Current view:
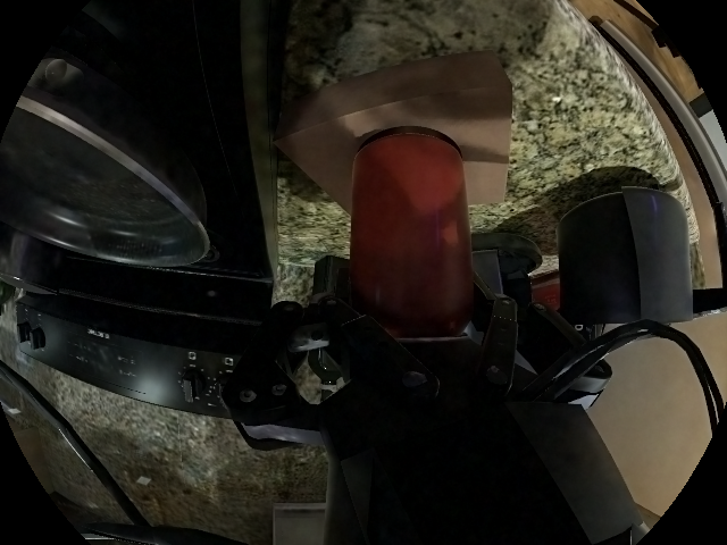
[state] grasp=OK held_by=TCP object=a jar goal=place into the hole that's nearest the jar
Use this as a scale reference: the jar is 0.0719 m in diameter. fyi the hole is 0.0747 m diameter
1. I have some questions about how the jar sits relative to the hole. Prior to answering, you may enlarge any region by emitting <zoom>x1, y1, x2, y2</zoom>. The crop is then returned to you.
<zoom>210, 0, 610, 400</zoom>
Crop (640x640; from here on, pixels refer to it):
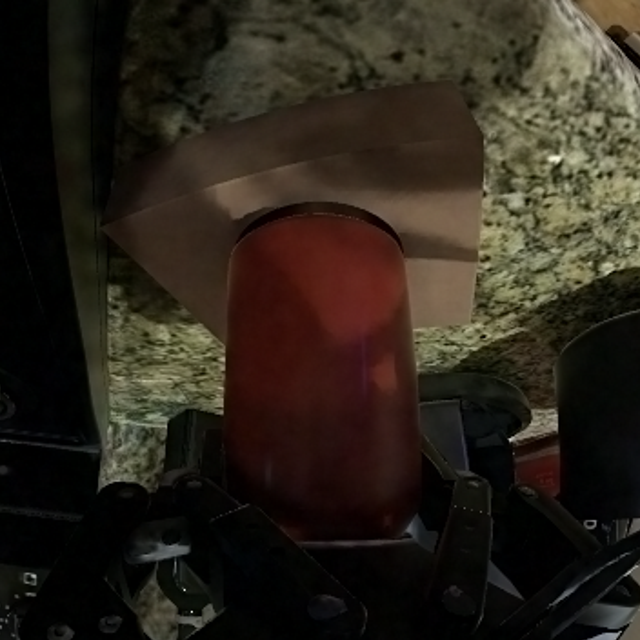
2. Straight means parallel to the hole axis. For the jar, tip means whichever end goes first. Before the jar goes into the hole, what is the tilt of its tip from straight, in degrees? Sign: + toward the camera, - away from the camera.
+7°
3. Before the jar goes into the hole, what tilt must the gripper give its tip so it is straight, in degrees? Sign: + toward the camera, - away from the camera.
-7°
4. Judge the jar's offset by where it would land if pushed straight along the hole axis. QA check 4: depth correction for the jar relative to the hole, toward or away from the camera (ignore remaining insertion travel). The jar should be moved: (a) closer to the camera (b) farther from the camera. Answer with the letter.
b
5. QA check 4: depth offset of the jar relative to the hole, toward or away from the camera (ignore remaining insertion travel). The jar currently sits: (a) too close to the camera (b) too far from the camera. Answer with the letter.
a
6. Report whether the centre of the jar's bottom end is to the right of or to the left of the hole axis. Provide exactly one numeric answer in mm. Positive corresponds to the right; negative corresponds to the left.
-0.9
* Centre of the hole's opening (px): (318, 261)
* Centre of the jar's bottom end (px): (316, 260)
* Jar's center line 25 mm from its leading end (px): (319, 314)
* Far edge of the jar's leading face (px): (318, 296)
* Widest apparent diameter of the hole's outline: 170 px
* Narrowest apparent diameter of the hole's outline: 104 px
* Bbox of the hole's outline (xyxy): [233, 201, 403, 306]
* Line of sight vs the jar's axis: 59°
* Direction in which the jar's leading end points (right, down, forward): [0.02, -0.99, 0.14]
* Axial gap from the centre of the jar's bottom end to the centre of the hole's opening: 6.1 mm
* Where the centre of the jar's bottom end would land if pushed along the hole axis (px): (315, 249)
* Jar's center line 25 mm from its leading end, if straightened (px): (318, 311)
